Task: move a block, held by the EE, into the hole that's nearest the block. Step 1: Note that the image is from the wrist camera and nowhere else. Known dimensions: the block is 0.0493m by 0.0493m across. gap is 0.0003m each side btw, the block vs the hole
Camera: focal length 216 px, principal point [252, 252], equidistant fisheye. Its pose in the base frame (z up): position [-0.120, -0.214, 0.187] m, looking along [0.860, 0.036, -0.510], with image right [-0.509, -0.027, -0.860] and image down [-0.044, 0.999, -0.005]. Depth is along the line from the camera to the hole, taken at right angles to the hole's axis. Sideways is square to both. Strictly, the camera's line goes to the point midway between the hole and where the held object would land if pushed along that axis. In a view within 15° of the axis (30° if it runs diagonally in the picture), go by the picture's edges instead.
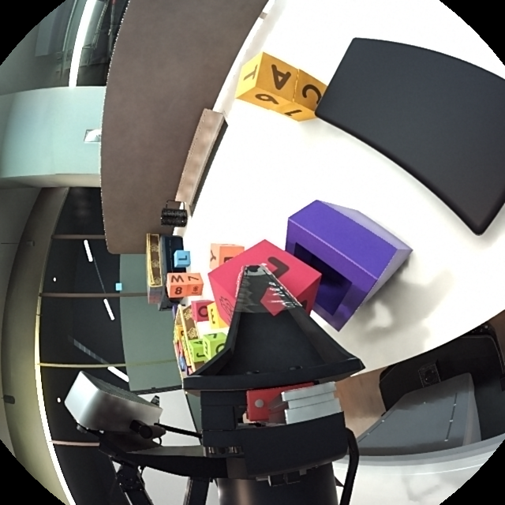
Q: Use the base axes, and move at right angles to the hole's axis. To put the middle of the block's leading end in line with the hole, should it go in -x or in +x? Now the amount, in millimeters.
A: -x, 7.9 mm
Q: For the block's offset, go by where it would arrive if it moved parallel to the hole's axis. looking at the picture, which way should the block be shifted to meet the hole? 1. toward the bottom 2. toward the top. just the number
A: 1
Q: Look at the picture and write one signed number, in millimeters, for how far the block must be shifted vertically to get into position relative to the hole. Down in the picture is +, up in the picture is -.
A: +14.9 mm
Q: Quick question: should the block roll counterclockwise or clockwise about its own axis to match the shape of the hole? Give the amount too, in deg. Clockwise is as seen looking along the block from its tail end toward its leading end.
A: clockwise, 5.7 deg
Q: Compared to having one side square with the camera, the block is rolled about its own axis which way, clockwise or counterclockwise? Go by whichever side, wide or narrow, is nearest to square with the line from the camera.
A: counterclockwise
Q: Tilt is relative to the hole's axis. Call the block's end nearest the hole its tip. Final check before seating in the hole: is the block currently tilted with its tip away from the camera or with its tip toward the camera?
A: It is tilted with its tip 4.8° away from the camera.
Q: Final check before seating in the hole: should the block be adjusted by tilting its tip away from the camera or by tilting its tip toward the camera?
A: It should be adjusted by tilting its tip 4.8° toward the camera.
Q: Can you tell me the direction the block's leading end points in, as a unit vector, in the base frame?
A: [0.06, -0.46, -0.88]
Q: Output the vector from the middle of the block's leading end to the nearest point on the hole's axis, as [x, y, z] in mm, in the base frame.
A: [-7.9, 10.9, -6.6]
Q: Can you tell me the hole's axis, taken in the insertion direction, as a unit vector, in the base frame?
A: [0.00, -0.52, -0.86]
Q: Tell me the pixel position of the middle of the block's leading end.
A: [288, 279]
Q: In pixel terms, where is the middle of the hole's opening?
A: [316, 281]
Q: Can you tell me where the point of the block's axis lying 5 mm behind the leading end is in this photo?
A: [284, 283]
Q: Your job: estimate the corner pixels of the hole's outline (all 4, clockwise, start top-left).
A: [295, 241], [352, 282], [332, 316], [289, 280]
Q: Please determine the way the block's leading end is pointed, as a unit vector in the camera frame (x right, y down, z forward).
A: [0.74, -0.46, 0.48]
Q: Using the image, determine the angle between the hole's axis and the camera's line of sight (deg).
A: 57.0 deg
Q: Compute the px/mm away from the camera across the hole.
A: 0.7
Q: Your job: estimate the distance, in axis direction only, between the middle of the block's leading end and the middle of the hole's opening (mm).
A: 17.2 mm
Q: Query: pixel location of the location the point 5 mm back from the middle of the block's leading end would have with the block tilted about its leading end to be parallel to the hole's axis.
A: [283, 283]
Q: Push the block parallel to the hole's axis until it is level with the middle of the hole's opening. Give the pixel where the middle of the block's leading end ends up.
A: [303, 267]
